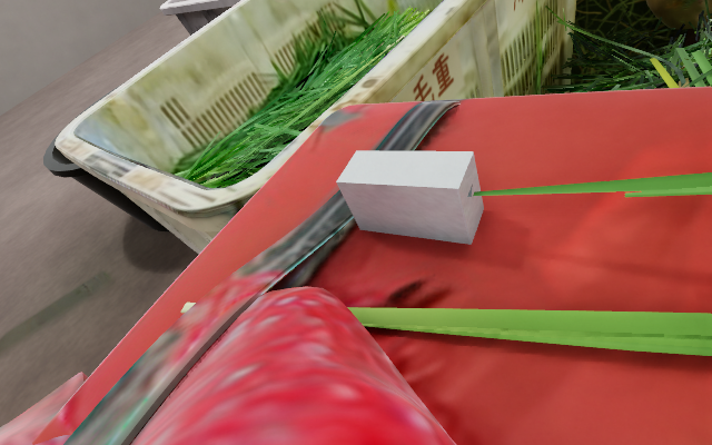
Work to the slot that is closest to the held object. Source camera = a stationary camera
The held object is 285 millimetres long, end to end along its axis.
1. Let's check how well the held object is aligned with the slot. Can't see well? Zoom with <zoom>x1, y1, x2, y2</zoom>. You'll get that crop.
<zoom>450, 130, 590, 270</zoom>
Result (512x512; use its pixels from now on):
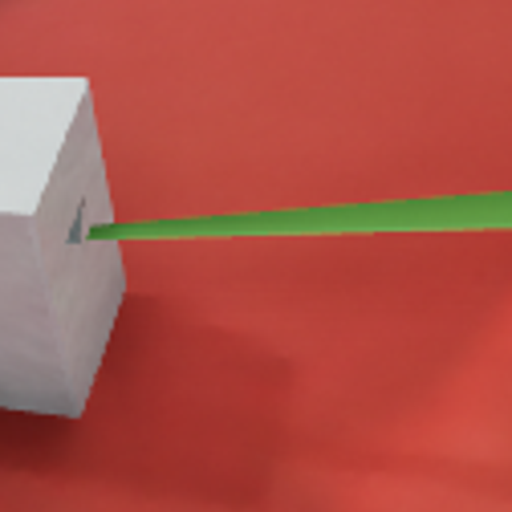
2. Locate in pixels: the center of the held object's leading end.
x=89, y=234
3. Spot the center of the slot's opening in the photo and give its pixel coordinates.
x=77, y=231
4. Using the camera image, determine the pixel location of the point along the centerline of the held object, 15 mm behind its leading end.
x=261, y=226
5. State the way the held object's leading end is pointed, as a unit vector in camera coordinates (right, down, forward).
[-0.79, 0.01, 0.61]
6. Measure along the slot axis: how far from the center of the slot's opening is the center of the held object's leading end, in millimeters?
2 mm
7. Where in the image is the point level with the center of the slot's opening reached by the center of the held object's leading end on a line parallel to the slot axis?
x=65, y=233
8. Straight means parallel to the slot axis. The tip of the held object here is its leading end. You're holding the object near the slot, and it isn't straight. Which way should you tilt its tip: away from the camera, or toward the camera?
toward
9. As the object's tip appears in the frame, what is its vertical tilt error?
Tip tilted down
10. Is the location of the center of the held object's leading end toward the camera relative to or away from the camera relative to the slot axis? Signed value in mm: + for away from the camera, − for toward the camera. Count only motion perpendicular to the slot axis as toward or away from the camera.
-4
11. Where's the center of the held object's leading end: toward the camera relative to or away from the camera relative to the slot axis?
Toward
